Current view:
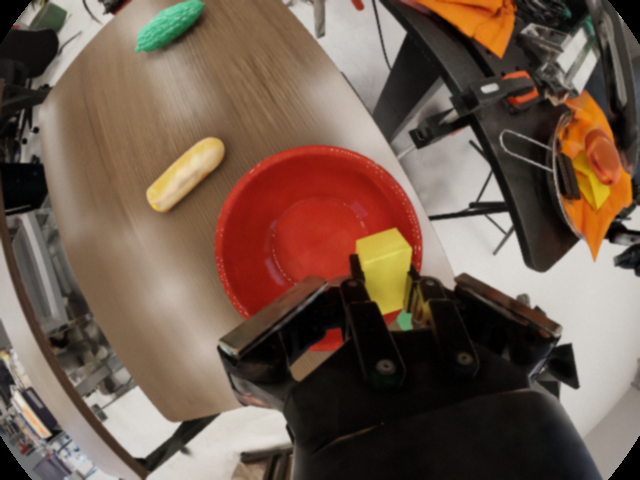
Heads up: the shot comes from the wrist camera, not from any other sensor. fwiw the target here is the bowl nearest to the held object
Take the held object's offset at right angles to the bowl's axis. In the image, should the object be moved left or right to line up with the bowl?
Left
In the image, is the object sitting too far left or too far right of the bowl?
Right
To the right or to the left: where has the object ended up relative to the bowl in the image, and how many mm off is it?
To the right, 42 mm
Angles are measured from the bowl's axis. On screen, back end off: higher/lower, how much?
Lower, 13°
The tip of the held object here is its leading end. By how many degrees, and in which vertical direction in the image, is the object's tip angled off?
13° up
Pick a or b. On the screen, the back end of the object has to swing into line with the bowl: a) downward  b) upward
b
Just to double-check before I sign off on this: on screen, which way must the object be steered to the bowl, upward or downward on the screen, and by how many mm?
Upward, 2 mm
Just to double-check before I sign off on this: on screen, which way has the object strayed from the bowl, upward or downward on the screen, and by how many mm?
Downward, 2 mm
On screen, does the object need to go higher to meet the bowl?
Yes
